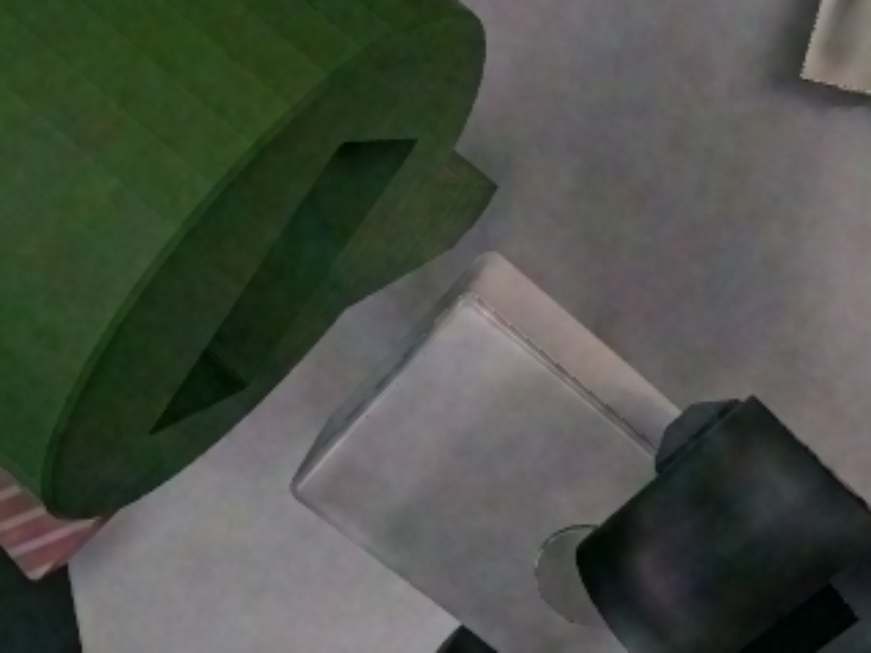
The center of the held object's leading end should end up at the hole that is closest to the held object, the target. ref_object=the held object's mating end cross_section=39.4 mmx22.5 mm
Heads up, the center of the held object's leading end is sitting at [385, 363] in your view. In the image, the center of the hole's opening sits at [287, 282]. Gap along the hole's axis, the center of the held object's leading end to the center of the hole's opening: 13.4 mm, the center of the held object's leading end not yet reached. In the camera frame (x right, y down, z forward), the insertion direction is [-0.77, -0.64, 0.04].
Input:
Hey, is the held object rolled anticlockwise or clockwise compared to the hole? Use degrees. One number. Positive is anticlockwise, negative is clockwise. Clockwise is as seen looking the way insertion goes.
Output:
1

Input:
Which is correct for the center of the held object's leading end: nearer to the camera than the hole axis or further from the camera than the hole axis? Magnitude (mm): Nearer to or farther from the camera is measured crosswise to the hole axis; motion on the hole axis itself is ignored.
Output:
16.3 mm further

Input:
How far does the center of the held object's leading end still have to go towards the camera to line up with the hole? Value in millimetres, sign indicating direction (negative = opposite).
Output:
16.3
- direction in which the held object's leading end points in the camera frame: [-0.76, -0.63, -0.19]
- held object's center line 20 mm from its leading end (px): [494, 453]

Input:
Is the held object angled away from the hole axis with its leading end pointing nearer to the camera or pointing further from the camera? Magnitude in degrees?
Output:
13° nearer

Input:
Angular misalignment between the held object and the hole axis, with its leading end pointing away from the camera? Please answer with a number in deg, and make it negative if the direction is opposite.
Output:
-13
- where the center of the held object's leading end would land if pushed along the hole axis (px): [311, 301]
